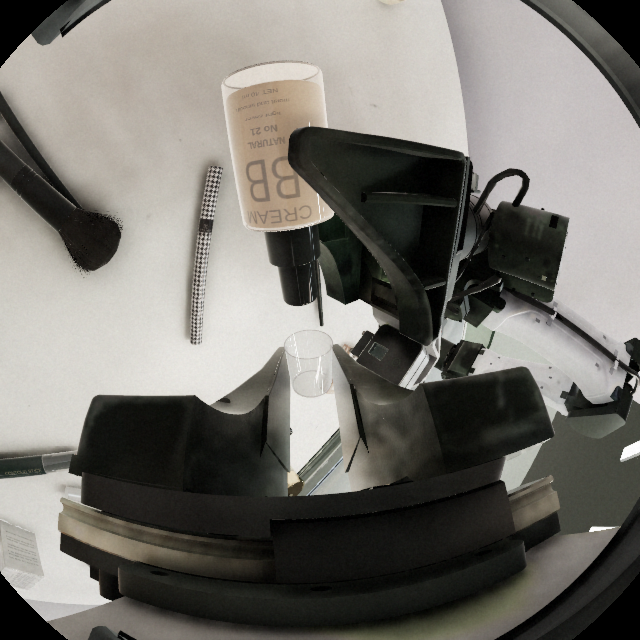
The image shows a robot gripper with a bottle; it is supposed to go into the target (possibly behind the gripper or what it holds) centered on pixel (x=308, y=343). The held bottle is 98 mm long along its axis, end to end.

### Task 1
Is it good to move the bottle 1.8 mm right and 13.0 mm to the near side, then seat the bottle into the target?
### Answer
No. Tilt the bottle's rear end 3° right and 3° to the far side, pivoting on its leading end. Then make that move, and slide it straight in.
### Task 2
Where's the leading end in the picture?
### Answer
(300, 298)
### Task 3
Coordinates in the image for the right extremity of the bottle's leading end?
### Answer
(318, 295)
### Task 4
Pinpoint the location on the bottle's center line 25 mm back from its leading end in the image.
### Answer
(293, 247)
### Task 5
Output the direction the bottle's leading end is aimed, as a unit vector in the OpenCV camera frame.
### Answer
[0.09, 0.82, 0.57]
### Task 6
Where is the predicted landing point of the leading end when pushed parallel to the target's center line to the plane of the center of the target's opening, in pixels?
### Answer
(303, 328)
